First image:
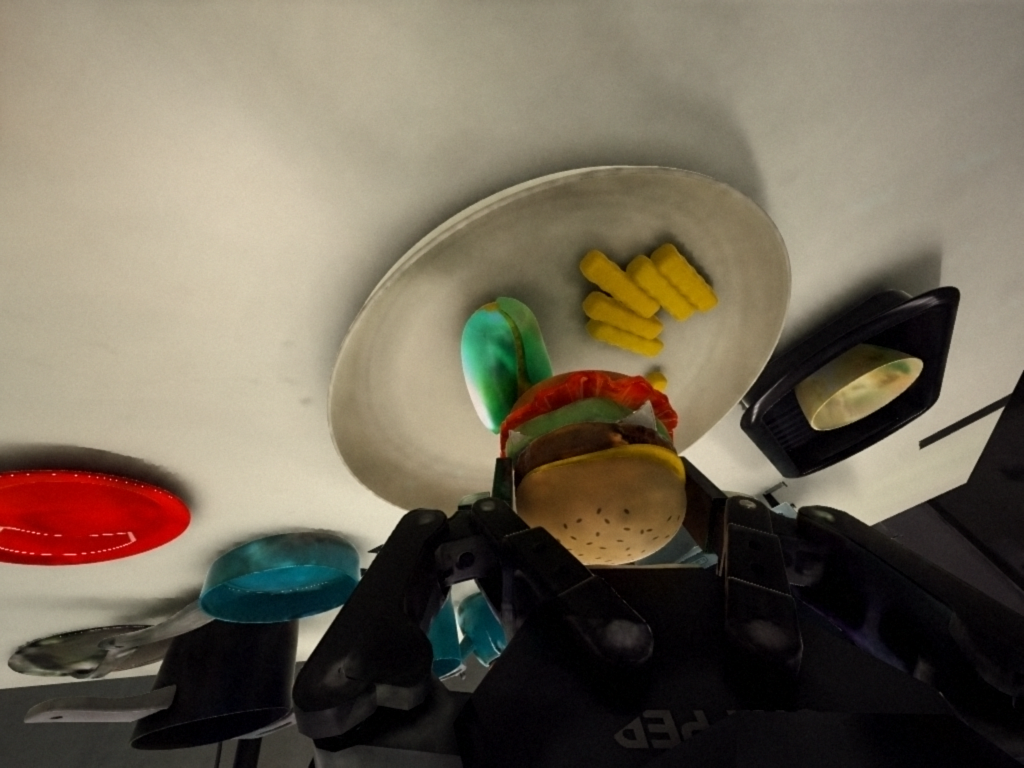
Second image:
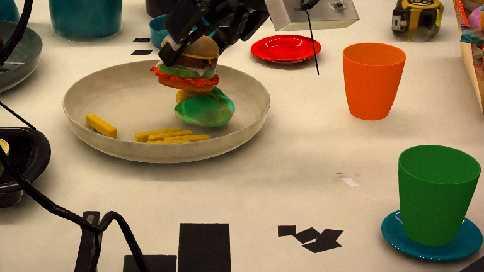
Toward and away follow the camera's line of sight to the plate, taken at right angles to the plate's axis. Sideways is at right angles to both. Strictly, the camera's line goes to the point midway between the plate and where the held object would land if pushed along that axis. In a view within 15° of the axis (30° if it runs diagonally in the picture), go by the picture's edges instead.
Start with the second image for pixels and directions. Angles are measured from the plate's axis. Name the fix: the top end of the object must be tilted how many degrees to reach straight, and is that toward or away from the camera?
12 degrees toward the camera
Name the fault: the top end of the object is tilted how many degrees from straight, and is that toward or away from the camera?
12 degrees away from the camera
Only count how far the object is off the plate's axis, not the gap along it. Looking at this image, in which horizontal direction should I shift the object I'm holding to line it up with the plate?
To the left.
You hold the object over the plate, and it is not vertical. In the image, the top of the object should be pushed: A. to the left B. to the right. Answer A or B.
A
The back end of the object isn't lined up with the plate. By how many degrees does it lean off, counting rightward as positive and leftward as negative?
+8°
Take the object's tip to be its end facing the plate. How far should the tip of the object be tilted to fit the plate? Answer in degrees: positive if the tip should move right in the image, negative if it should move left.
+8°
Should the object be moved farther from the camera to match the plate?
Yes
